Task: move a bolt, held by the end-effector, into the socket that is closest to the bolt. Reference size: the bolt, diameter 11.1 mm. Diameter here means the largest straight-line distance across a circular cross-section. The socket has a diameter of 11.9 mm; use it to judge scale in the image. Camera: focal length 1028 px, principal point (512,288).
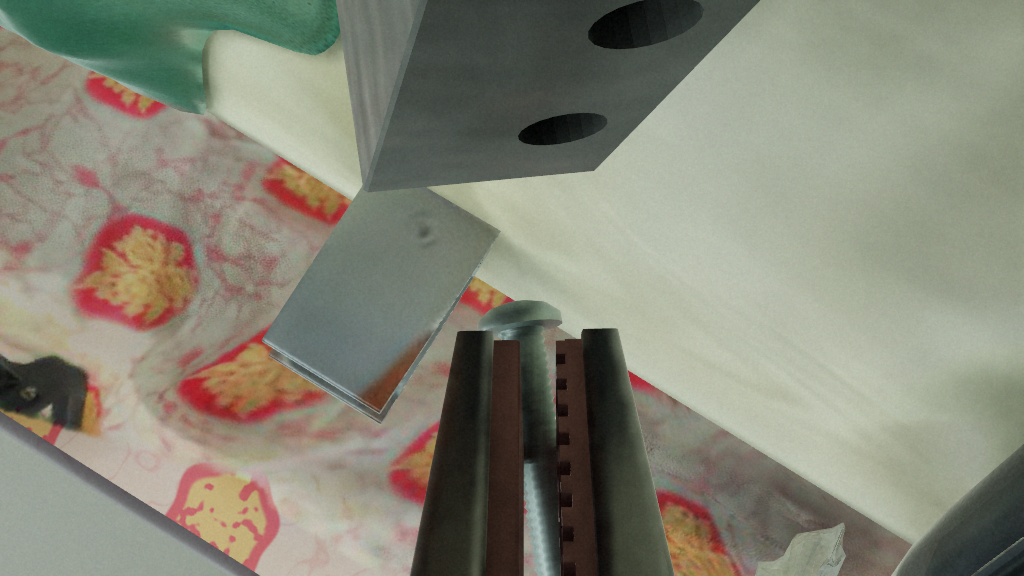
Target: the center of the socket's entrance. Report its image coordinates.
(562,129)
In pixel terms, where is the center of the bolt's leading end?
(516,303)
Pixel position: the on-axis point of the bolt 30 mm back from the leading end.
(552,536)
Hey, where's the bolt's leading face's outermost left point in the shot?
(478,309)
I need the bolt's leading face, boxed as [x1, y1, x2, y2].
[479, 294, 553, 312]
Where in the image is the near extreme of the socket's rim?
(562,114)
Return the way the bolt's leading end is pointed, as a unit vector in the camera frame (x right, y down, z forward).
[-0.15, -0.97, 0.20]
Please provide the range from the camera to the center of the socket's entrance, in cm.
13.7 cm
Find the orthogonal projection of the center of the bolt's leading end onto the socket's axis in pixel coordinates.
(591,287)
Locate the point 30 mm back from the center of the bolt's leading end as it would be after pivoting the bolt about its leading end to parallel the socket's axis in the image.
(555,535)
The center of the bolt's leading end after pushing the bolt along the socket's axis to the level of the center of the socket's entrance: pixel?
(490,149)
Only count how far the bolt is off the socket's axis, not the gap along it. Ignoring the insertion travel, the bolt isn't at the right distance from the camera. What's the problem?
It's too far from the camera.
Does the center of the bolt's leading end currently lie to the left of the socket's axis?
Yes
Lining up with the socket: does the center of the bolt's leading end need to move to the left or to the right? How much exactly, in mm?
Right, 10 mm
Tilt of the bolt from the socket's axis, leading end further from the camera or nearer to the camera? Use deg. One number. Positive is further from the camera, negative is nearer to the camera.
2.0
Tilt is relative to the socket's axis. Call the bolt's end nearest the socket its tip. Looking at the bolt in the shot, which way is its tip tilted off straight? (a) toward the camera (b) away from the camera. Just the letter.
b
